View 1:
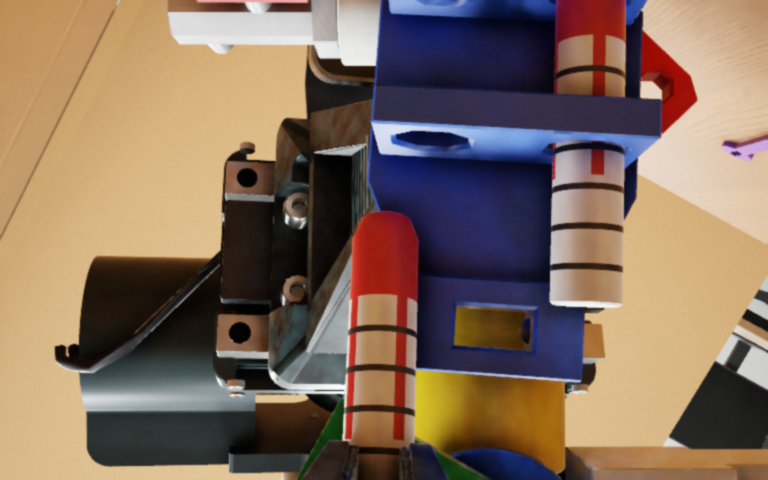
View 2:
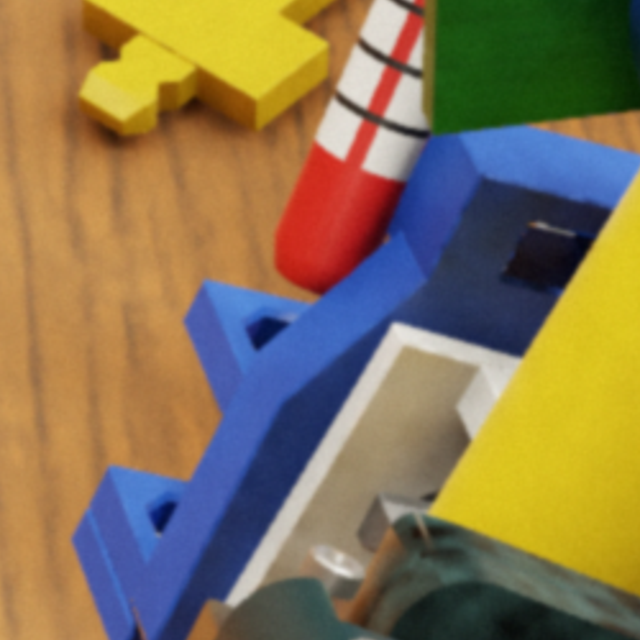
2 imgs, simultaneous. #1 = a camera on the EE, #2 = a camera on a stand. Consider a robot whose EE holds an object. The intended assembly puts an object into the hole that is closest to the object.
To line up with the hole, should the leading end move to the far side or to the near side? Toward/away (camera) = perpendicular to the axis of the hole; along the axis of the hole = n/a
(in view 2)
far side

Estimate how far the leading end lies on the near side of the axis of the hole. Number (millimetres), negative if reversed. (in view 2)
8

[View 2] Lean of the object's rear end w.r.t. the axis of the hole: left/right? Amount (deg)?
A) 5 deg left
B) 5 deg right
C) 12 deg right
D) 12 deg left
A

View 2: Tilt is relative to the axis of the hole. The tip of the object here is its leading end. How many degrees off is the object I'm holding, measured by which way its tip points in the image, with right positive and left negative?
5°

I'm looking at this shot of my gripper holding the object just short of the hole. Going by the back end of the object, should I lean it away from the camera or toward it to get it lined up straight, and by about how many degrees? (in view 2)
Toward the camera, 13°

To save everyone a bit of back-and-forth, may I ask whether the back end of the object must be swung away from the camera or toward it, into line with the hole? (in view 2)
Toward

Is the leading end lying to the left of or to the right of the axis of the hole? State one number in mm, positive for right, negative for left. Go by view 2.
-2

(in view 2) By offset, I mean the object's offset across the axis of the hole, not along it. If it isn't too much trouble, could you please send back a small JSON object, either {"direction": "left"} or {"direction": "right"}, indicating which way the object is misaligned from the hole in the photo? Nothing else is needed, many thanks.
{"direction": "left"}
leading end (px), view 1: (386, 219)
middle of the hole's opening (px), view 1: (432, 141)
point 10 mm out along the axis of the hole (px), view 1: (428, 216)
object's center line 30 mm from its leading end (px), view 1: (378, 442)
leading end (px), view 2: (309, 282)
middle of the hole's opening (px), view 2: (300, 347)
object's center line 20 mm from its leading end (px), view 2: (400, 73)
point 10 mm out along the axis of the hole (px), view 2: (350, 257)
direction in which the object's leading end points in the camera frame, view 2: [-0.39, 0.90, 0.21]
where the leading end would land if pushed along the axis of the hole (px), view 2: (260, 372)
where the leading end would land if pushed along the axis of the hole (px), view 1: (390, 149)

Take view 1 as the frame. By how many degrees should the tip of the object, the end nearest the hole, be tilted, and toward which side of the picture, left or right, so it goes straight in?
2° to the right

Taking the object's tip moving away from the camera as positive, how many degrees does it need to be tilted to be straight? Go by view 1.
-13°
